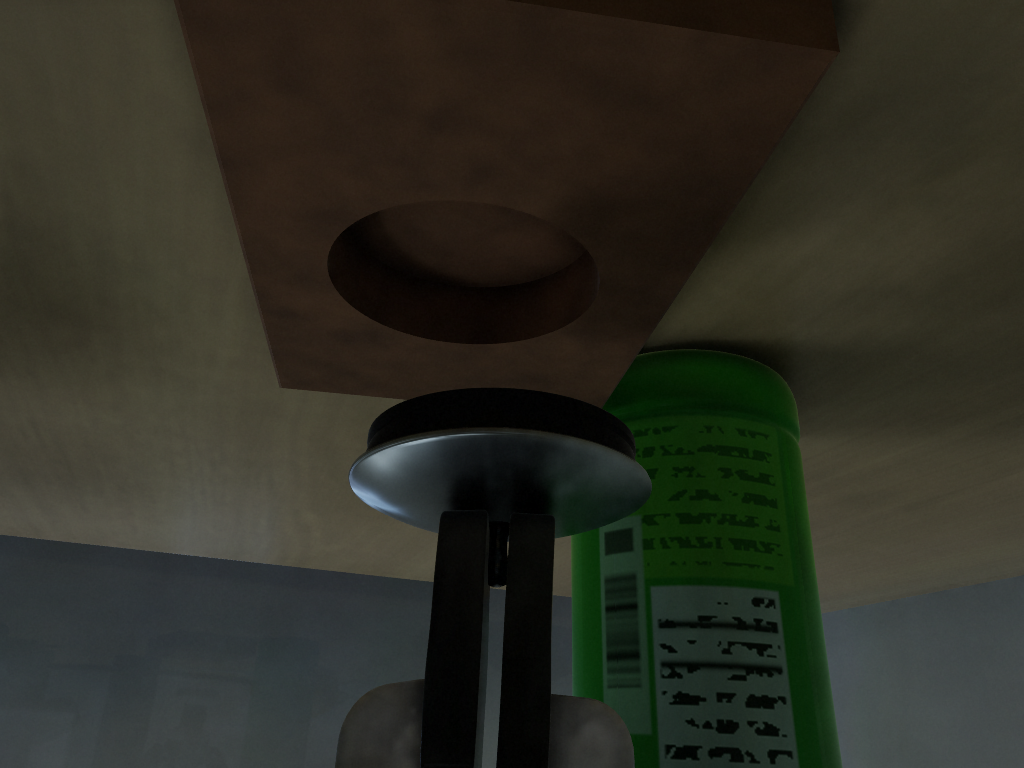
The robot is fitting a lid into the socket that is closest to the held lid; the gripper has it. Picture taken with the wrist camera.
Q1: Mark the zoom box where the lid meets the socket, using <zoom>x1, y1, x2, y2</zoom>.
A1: <zoom>240, 20, 840, 620</zoom>
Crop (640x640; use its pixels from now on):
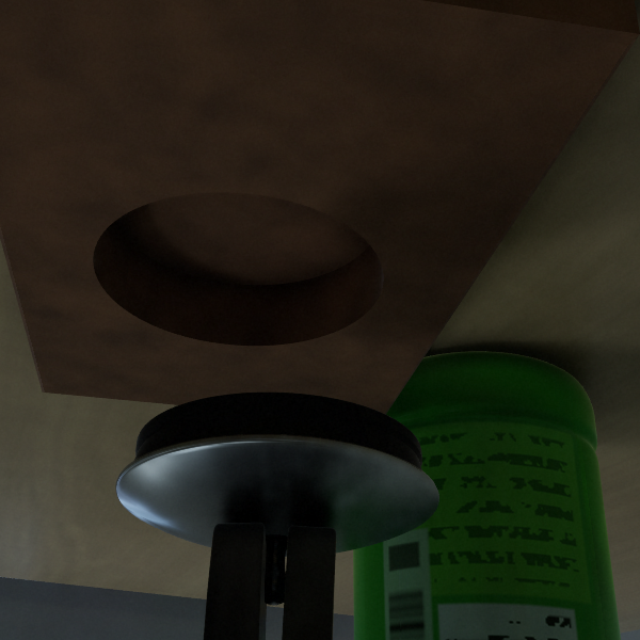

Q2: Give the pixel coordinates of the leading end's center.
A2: (279, 453)

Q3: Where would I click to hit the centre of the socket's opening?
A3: (239, 280)

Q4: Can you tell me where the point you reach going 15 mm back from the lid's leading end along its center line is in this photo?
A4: (275, 543)

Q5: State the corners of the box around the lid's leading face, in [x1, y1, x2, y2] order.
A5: [136, 390, 421, 501]

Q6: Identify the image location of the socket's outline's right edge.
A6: (381, 290)

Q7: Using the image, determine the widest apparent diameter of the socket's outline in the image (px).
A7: 291

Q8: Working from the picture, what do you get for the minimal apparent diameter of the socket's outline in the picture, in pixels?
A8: 151

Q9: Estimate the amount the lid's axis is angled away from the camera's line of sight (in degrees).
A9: 68

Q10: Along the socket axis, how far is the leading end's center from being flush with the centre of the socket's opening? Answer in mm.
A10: 34.1 mm

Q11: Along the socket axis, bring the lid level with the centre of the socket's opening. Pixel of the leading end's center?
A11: (287, 274)

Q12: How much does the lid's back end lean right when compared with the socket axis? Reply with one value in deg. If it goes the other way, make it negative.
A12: 0

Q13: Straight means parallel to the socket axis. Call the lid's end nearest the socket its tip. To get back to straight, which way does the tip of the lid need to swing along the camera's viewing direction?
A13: Toward the camera

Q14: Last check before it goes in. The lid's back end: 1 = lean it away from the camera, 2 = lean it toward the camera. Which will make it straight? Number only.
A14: 1

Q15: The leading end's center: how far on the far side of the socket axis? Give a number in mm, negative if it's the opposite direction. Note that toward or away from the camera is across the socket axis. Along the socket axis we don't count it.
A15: -3.3

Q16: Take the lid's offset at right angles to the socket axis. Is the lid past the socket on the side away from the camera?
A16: No
